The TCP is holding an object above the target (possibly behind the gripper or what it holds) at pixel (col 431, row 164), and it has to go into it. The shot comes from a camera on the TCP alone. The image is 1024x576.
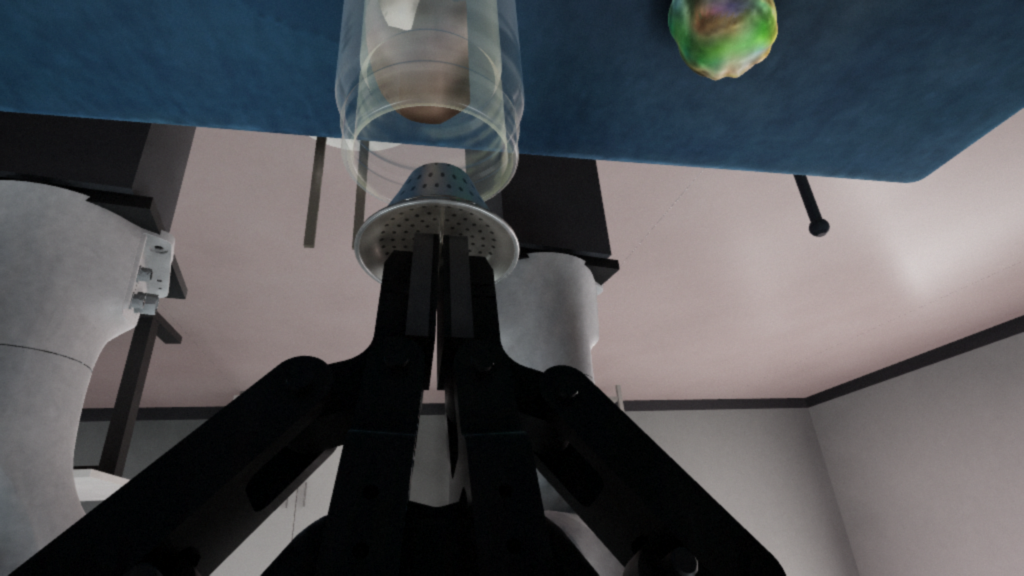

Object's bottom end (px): (439, 186)
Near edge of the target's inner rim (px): (431, 107)
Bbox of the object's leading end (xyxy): [405, 160, 473, 208]
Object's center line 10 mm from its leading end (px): (439, 210)
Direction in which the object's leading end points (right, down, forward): [-0.06, -0.84, 0.54]
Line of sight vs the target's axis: 51°
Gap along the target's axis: 8.2 mm
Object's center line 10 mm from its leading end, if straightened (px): (440, 212)
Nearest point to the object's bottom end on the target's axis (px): (431, 185)
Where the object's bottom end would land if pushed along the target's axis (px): (439, 165)
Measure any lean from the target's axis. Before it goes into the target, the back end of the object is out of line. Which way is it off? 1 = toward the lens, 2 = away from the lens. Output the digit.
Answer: 1
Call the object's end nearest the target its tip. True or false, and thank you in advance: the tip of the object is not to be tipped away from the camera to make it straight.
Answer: True
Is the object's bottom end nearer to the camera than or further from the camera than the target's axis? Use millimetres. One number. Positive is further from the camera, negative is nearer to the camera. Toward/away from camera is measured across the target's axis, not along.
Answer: +0.3
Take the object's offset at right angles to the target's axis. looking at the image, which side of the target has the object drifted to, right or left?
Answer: right
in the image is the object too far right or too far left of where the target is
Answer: too far right
